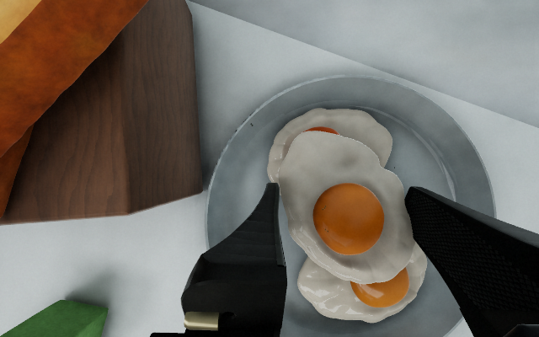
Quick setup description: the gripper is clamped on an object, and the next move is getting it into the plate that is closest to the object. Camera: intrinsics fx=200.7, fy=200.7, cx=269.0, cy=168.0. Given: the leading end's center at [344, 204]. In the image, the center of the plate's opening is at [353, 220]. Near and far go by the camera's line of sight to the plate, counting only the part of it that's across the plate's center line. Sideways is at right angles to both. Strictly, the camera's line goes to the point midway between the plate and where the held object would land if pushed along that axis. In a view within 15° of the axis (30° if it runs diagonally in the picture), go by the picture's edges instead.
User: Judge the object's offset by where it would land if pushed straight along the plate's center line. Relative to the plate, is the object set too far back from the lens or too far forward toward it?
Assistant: Too far forward toward the lens, 11.4 mm.
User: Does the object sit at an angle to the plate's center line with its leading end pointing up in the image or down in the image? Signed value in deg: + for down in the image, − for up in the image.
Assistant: 6
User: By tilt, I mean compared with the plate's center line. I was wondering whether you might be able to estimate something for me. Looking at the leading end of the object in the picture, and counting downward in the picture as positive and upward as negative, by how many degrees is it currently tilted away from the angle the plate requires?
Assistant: +6°
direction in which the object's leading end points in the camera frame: [-0.05, 0.13, 0.99]
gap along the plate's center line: 5.0 mm
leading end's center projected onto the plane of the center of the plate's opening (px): [340, 203]
